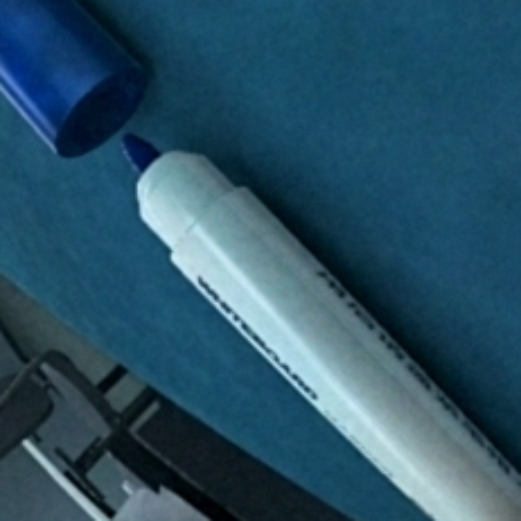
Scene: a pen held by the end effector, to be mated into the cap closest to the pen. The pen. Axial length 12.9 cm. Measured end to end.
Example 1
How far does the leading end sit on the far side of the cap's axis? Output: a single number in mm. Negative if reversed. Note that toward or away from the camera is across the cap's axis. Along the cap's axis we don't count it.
-2.3
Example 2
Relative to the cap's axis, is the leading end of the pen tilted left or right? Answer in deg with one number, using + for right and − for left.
0
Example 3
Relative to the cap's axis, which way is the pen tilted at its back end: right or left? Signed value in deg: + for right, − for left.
0
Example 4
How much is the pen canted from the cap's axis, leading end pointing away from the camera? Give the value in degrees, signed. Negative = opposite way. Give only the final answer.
1
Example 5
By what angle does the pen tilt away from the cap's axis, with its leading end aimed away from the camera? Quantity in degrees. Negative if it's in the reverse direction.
1
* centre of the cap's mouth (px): x=103, y=115
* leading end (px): x=126, y=137
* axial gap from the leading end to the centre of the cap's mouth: 7.1 mm
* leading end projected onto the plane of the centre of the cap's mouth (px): x=100, y=109
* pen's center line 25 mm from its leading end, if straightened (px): x=229, y=246
